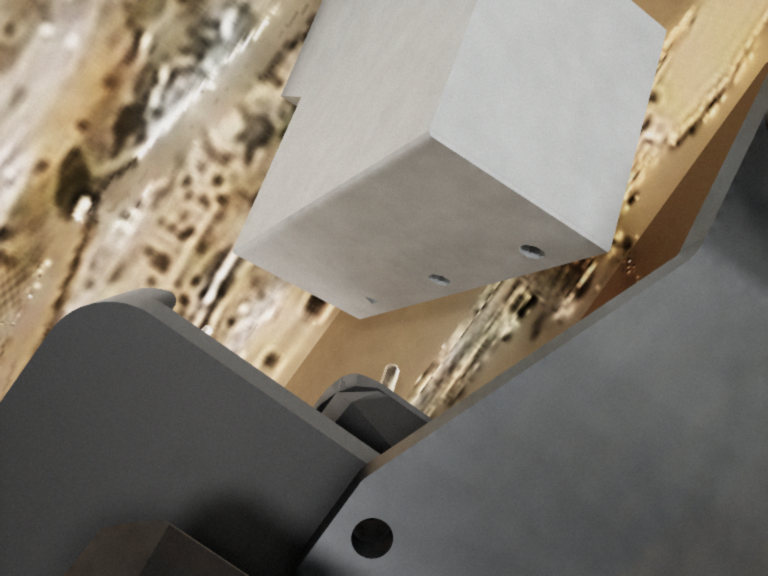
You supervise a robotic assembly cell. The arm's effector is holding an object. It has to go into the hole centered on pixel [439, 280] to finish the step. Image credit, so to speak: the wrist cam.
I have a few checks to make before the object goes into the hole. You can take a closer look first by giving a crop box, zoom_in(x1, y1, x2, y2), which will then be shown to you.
zoom_in(340, 260, 480, 400)
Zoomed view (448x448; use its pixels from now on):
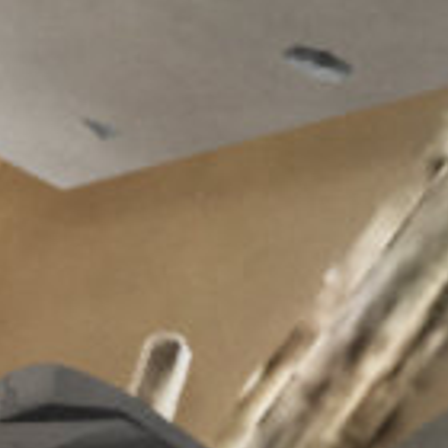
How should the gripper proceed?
Swing the object's tail end 6 degrees further from the camera, pivoting on its leading end. Move the object 3.6 mm to the right and 17.1 mm nearer to the camera. Then push it straight in.
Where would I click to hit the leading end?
x=171, y=337
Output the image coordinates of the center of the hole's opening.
x=318, y=64
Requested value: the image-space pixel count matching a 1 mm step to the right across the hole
14.3
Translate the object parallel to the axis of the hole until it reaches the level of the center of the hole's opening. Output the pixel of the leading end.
x=244, y=128
